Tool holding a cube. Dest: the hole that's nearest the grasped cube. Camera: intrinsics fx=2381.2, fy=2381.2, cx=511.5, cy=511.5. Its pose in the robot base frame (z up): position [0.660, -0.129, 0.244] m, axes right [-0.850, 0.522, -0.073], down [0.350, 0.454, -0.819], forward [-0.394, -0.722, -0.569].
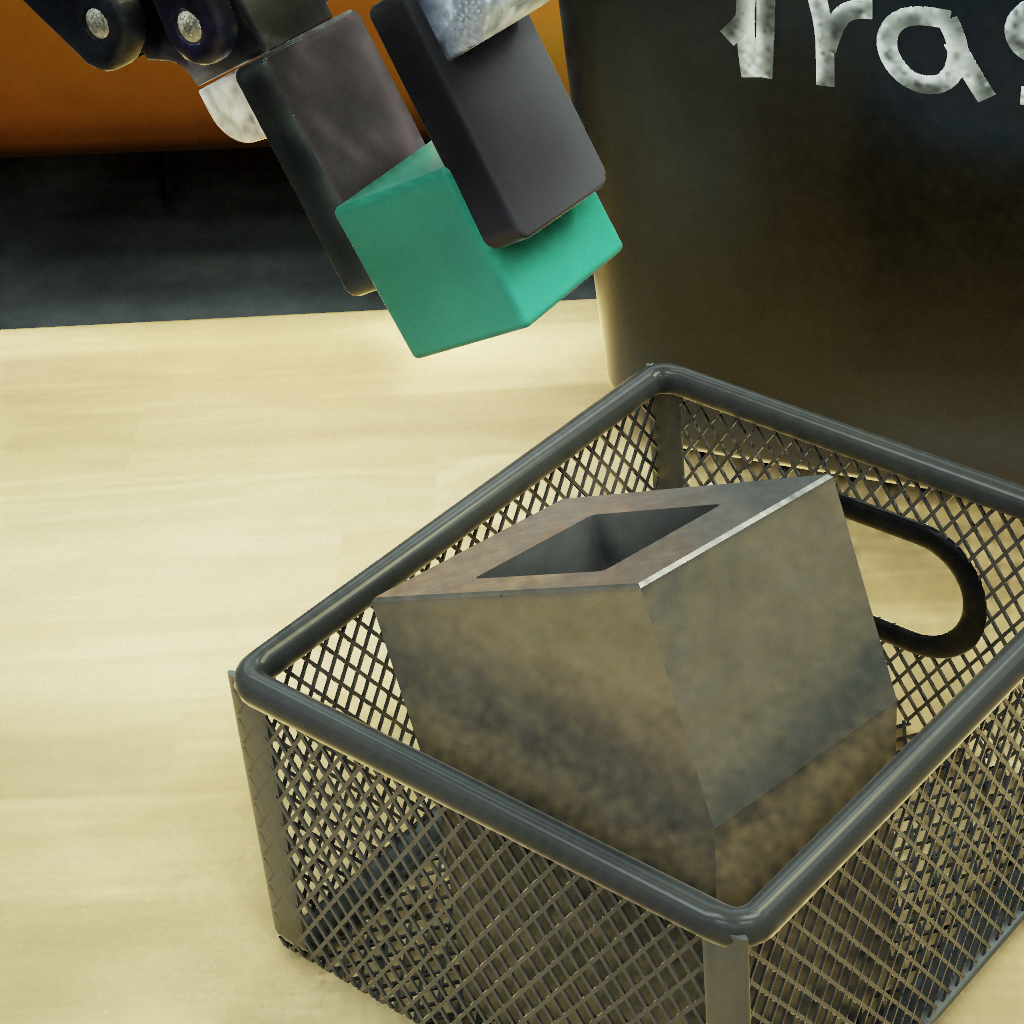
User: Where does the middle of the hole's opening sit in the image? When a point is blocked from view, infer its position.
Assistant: (597, 541)

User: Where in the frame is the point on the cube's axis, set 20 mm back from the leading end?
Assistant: (455, 185)

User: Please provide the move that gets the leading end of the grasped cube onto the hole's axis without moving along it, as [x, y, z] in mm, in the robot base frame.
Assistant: [2.7, 6.4, 3.1]

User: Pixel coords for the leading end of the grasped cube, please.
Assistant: (520, 305)

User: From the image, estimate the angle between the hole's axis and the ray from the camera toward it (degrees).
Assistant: 77 degrees

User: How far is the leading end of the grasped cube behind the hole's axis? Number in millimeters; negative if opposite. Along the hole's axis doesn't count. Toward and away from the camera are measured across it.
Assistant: +8

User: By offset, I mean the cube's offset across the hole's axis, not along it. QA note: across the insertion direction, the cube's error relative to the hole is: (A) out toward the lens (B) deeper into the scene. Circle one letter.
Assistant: B

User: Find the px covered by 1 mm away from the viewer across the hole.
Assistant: 1.5

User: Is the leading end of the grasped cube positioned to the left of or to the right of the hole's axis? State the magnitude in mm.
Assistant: Left, 1 mm

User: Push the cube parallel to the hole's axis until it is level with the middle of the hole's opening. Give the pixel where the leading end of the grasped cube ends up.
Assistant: (590, 532)

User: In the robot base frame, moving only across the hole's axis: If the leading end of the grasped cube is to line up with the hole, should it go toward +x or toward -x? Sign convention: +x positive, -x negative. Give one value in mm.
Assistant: +3

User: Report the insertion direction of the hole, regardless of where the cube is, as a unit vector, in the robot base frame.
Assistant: [0.00, 0.44, -0.90]

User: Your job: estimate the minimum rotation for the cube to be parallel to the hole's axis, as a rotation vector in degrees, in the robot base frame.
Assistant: [0, -11, -5]

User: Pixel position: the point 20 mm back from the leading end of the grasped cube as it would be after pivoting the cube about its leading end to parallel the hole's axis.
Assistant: (479, 174)

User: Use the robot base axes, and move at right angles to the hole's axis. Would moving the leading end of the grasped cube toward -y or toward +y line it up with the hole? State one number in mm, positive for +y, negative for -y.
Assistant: +6

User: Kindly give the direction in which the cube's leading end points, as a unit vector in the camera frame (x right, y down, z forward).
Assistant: [0.47, 0.84, 0.27]

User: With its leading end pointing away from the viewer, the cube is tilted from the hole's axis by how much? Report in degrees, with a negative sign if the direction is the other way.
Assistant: +5

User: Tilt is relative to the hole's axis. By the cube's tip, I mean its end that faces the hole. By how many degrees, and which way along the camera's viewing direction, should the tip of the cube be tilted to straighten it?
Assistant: 5° toward the camera

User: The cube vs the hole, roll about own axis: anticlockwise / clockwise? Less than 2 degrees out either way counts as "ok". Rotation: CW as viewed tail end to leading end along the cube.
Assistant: ok

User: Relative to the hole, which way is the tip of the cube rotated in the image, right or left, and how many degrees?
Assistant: Right, 11 degrees

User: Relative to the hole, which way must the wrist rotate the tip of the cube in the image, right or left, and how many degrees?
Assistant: Left, 11 degrees
